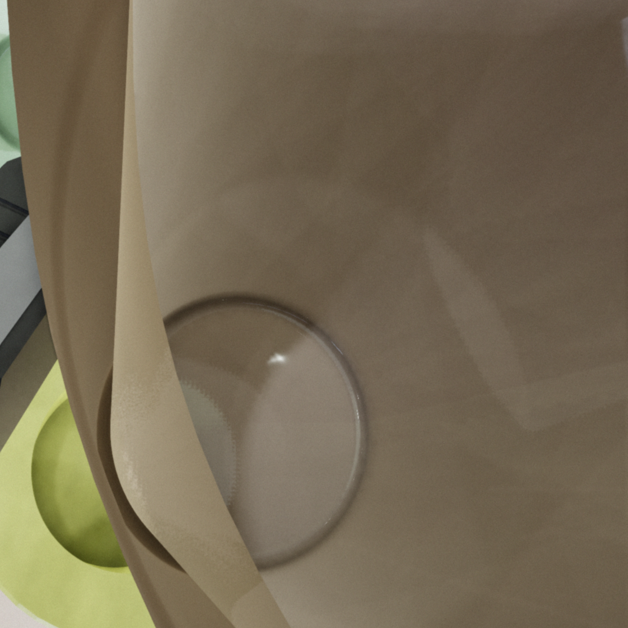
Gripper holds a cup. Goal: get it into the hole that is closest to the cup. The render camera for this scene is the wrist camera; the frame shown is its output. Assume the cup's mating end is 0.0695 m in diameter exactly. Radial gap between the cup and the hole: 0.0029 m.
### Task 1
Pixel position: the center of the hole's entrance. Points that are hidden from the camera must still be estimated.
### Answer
(141, 458)
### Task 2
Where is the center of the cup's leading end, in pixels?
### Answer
(243, 424)
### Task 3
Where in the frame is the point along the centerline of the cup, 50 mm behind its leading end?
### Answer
(334, 385)
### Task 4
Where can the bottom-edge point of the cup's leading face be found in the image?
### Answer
(239, 582)
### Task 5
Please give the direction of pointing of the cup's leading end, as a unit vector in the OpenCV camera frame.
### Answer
[-0.32, 0.34, 0.88]
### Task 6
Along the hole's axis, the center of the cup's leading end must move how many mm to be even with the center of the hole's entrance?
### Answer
Unclear when looking along the axis: roughly 77 to 101 mm. A side view would help.
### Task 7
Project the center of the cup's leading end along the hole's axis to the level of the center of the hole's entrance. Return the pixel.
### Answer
(154, 463)
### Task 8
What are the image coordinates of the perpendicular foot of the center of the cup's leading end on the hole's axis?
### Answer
(223, 416)
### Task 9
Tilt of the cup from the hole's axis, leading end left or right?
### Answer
right
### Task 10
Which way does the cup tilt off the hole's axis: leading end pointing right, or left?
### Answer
right
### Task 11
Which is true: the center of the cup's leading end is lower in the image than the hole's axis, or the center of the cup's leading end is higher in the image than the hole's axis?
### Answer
lower
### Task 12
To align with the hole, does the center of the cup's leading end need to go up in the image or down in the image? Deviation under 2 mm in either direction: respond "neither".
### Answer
neither
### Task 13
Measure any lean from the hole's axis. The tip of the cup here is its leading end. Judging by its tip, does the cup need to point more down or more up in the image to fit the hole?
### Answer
down
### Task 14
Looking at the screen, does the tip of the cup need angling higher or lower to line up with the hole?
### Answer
Lower
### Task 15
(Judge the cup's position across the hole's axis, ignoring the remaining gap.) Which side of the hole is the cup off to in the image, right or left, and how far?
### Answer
Right, 5 mm
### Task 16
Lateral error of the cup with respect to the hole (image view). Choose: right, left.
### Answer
Right
